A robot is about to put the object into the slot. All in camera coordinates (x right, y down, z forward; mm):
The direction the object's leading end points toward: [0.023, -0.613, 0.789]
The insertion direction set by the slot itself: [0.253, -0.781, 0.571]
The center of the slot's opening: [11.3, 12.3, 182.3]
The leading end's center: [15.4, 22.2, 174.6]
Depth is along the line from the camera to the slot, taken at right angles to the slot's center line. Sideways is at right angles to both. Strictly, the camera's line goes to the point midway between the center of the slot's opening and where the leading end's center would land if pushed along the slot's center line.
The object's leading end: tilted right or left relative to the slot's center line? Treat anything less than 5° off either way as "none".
Left

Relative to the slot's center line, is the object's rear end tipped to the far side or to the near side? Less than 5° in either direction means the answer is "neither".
Near side

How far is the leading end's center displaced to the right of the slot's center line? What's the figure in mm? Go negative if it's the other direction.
7

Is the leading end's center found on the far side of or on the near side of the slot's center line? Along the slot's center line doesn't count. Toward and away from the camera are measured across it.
Near side
